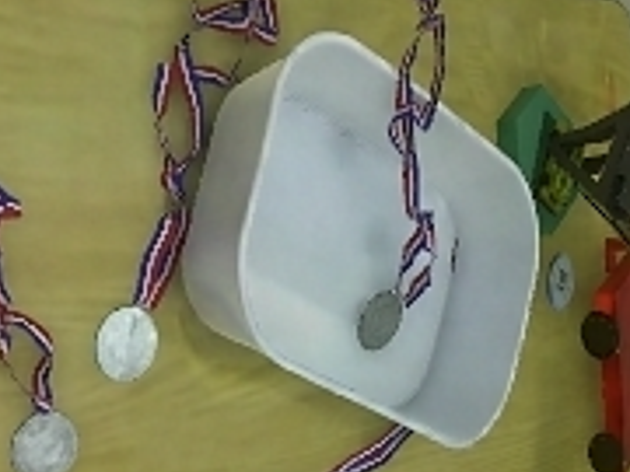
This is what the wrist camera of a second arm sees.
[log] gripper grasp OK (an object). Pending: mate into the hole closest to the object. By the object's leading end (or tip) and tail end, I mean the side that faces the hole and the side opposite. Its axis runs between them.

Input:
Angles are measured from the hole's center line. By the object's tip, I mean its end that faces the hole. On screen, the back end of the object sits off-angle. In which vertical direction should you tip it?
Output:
Up
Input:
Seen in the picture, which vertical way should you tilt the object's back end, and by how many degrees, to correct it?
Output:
Up, 9°
